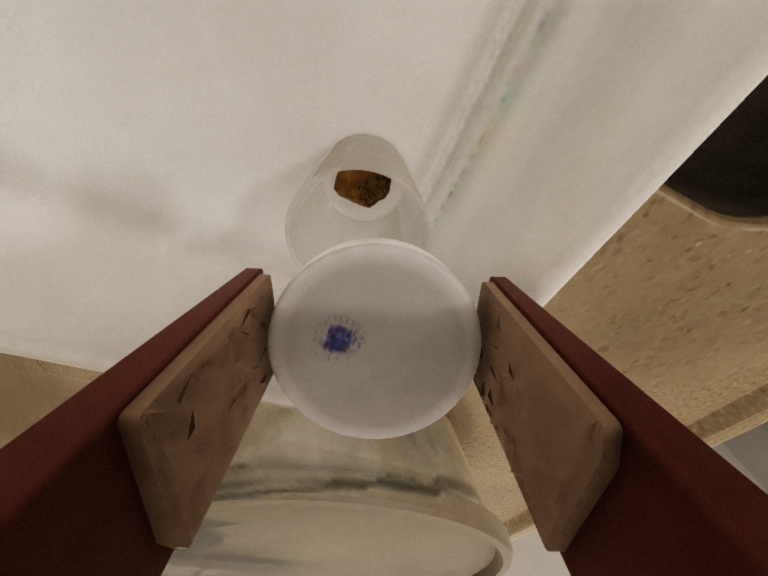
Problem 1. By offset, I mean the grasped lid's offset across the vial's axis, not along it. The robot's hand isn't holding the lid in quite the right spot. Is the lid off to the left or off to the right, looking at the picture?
It's off to the right.
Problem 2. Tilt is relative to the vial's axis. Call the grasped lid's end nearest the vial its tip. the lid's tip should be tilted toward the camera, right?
yes
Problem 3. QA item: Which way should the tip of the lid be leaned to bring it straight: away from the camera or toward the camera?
The tip should be leaned 21° toward the camera.
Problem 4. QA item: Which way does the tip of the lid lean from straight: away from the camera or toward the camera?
The tip leans 21° away from the camera.
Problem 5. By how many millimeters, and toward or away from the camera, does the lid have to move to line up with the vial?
10.4 mm toward the camera.
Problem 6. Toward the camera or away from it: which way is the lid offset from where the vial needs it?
Away
